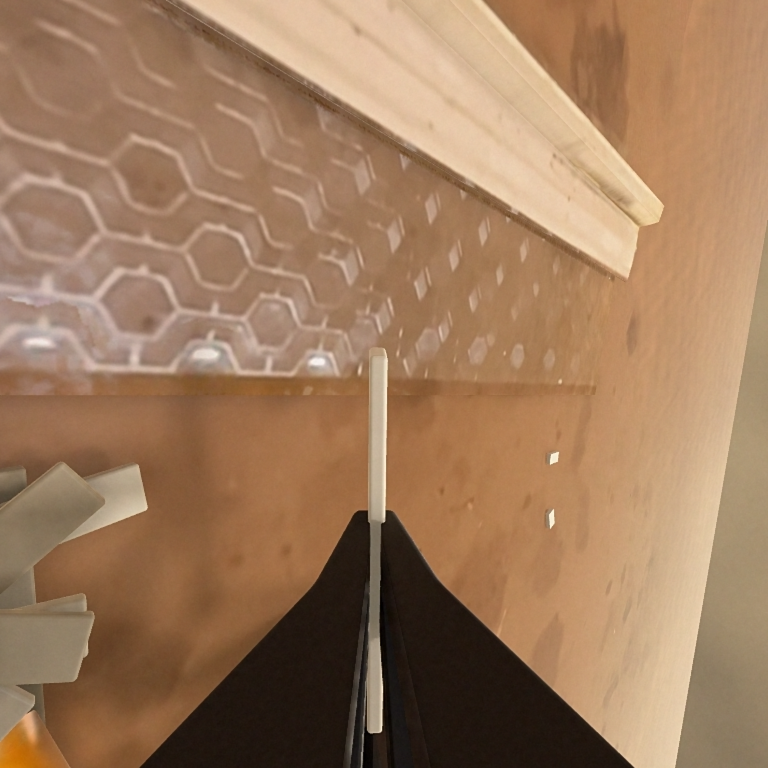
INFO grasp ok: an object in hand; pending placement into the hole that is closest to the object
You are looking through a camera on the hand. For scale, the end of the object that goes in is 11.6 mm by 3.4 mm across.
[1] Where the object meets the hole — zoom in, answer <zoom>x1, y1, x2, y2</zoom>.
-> <zoom>200, 458, 510, 768</zoom>
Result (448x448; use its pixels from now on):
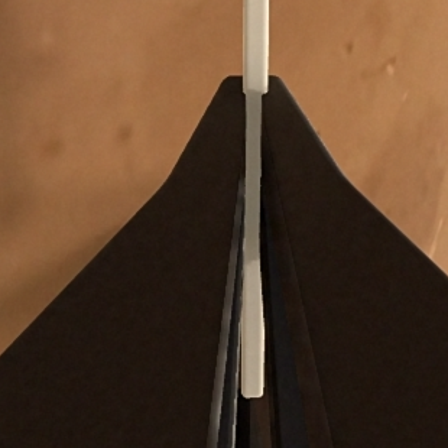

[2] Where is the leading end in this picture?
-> (251, 368)

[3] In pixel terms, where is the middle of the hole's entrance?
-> (241, 423)

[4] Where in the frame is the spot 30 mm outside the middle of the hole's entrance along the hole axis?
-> (244, 266)

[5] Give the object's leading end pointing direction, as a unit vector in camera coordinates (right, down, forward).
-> [-0.01, 0.98, 0.22]

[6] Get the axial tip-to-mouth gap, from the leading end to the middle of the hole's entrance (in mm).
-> 14 mm

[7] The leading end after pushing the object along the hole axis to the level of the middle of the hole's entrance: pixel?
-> (250, 439)

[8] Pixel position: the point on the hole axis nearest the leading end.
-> (242, 353)

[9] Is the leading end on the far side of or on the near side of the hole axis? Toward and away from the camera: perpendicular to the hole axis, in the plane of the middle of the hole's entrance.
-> near side

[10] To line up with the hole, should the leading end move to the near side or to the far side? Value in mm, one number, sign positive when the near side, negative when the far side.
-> -3

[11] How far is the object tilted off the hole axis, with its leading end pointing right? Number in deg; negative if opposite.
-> 0

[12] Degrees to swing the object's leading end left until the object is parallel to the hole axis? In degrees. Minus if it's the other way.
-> 0

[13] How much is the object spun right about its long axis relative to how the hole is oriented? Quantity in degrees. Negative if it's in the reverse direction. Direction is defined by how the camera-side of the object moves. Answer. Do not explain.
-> -10

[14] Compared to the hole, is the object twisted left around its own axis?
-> yes
